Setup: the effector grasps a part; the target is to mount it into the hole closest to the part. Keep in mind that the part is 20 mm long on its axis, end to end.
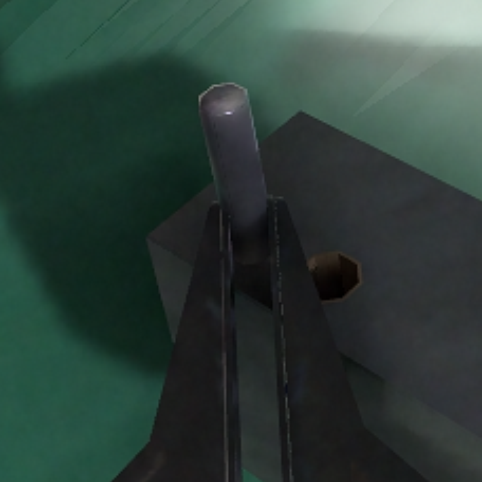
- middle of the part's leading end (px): (253, 248)
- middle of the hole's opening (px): (327, 277)
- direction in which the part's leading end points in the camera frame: [0.12, 0.79, 0.60]
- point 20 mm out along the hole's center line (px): (304, 128)
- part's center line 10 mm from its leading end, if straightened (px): (238, 175)
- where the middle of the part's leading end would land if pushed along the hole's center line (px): (259, 278)

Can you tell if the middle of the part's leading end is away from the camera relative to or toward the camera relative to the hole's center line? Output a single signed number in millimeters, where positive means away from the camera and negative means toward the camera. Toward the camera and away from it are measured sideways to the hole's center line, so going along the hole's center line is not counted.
1.6

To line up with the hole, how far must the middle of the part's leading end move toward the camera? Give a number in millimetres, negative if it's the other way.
1.6
